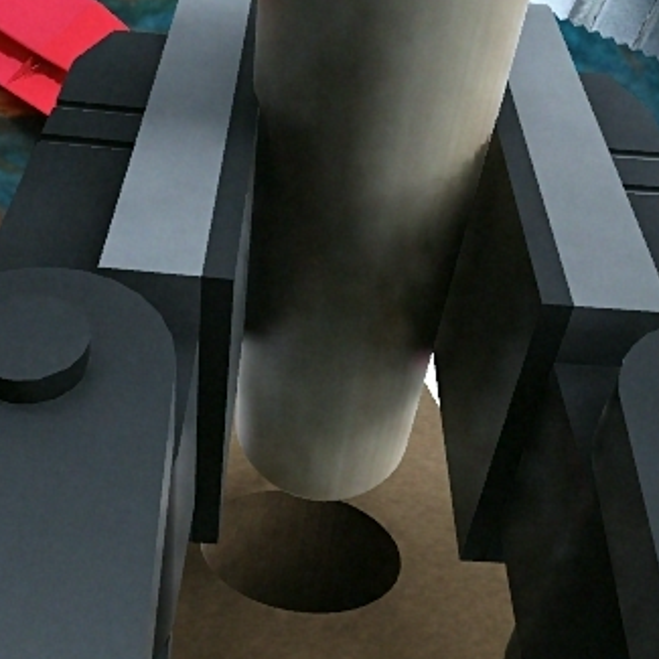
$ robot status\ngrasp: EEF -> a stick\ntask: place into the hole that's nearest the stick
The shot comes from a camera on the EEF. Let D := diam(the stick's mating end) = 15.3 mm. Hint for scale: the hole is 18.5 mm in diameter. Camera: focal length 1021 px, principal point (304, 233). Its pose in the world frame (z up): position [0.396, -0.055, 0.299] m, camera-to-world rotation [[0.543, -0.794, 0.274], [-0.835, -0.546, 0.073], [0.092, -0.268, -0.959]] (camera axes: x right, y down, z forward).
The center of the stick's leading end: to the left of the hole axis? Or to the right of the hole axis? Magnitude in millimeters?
right, 0.1 mm

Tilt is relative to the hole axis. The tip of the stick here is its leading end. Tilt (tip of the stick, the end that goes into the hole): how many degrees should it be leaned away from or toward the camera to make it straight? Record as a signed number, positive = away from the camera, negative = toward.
-26°

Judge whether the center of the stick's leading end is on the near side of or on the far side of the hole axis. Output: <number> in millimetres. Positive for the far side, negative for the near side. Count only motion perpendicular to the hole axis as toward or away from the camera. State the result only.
-0.4

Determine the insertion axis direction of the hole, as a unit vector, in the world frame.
[-0.74, -0.38, -0.55]

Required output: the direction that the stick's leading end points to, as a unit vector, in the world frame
[-0.44, -0.28, -0.86]
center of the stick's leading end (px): (320, 433)
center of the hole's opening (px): (301, 546)
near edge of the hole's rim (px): (290, 611)
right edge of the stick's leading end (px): (405, 447)
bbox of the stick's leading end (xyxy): [234, 366, 404, 508]
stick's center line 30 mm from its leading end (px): (362, 171)
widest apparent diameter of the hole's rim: 203 px
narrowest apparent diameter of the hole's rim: 119 px
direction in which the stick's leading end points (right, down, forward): [-0.09, 0.73, 0.68]
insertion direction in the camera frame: [-0.14, 0.94, 0.30]
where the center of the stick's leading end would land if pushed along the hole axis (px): (302, 548)
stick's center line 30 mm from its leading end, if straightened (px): (373, 98)
